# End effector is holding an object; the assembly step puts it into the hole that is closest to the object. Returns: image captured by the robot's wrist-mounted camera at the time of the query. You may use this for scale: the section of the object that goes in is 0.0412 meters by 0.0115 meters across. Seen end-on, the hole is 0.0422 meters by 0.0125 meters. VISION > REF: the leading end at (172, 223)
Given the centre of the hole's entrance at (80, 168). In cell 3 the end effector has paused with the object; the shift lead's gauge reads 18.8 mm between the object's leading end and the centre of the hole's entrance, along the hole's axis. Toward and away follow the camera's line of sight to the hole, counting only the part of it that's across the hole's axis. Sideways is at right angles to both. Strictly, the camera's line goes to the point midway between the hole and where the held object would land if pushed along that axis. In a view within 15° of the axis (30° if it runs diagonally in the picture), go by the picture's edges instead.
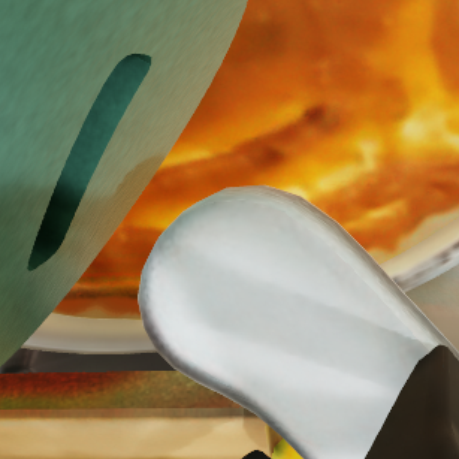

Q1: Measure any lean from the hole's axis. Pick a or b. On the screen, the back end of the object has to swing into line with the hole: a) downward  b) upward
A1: b
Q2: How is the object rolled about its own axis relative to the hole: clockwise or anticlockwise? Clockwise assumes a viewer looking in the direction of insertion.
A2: Anticlockwise
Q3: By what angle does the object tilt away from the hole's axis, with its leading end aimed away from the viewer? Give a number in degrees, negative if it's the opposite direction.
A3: -1
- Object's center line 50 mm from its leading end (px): (366, 434)
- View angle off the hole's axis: 68°
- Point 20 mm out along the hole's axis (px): (176, 230)
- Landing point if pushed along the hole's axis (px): (81, 164)
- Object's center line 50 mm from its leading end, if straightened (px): (407, 394)
